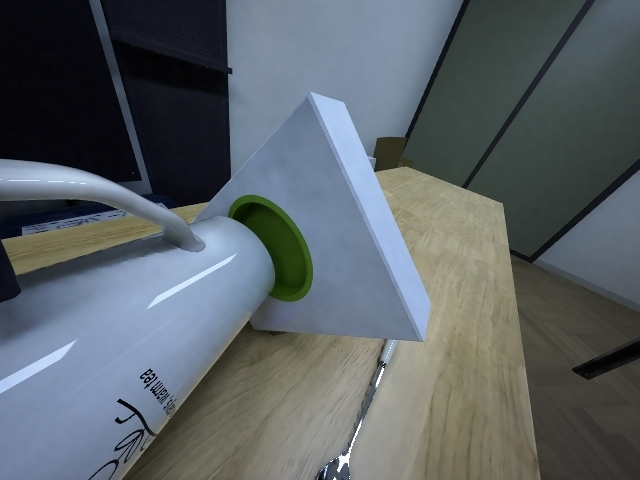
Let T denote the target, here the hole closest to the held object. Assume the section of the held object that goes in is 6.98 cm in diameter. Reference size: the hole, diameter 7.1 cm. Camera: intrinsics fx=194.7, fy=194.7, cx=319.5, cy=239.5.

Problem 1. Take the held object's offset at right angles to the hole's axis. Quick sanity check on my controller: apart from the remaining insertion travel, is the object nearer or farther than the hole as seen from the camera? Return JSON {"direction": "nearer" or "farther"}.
{"direction": "farther"}
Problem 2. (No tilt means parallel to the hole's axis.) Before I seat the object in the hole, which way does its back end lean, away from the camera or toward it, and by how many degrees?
Toward the camera, by 8 degrees.
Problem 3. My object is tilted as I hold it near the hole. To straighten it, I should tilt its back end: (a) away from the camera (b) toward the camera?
a
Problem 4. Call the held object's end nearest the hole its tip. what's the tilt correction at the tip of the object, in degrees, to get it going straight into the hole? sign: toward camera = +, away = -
+8°
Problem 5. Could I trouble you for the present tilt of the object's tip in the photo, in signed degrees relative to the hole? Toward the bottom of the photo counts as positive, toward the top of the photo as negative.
-5°
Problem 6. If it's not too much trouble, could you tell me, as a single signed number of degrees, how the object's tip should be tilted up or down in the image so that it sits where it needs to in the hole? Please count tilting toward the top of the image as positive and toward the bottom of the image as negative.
-5°
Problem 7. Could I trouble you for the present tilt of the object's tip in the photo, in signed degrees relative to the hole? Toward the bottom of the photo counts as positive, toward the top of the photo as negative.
-5°
